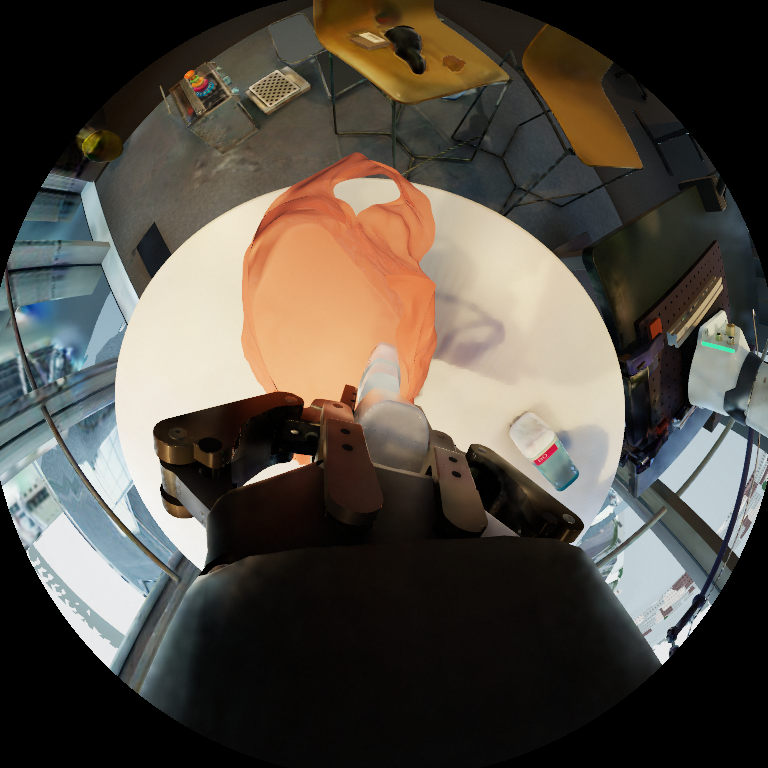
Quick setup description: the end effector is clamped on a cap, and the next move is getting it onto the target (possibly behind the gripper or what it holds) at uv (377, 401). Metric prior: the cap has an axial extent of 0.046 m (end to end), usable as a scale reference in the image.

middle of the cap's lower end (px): (376, 431)
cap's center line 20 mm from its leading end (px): (380, 442)
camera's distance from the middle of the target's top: 18.0 cm
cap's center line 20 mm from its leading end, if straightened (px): (375, 452)
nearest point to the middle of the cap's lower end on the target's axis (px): (375, 431)
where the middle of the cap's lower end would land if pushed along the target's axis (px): (378, 401)
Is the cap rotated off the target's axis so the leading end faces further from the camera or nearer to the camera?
further
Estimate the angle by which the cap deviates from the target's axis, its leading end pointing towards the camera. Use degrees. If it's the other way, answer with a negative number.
-14
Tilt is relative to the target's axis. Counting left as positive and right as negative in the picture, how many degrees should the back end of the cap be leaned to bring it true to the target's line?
5°
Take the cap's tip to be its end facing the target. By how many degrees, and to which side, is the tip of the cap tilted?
5° to the left
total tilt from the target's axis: 15 deg
